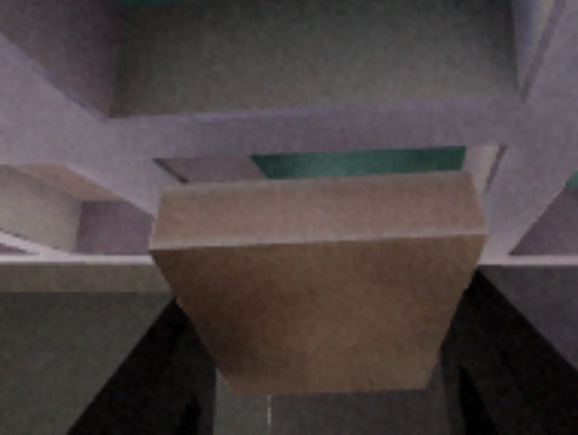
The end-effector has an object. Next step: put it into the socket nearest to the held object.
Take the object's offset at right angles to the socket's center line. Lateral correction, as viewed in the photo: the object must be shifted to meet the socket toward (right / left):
Right
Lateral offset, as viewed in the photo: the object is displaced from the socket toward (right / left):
Left
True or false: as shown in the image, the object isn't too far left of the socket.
False
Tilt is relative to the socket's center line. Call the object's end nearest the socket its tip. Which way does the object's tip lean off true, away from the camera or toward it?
Away
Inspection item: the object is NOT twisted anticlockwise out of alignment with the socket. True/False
True
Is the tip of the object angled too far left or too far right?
Too far left
